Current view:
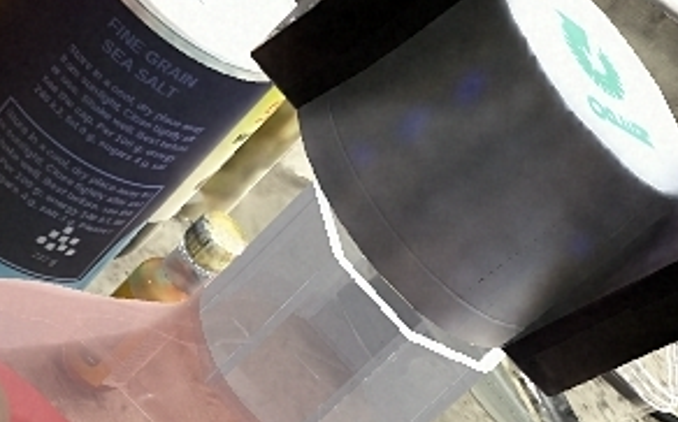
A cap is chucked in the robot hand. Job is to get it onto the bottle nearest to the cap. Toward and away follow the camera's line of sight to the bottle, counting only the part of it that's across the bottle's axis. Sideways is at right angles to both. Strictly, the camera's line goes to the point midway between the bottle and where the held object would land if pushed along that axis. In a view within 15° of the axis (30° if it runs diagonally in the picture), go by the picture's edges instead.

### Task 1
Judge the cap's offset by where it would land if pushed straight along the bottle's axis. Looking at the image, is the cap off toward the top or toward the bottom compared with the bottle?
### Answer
It's off toward the top of the image.

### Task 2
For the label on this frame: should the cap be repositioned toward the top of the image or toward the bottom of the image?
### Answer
Bottom

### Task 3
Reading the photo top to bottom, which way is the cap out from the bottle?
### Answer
Toward the top

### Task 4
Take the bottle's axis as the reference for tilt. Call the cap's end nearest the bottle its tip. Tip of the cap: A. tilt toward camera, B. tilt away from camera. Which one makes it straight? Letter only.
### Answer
B

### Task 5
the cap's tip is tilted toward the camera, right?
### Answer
yes

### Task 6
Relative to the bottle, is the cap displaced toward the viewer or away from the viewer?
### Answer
Toward the viewer

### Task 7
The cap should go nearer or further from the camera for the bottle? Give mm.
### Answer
Further, 2 mm.

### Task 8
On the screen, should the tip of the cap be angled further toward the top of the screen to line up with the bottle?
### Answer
No

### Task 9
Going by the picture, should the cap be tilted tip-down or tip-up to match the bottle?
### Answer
tip-down
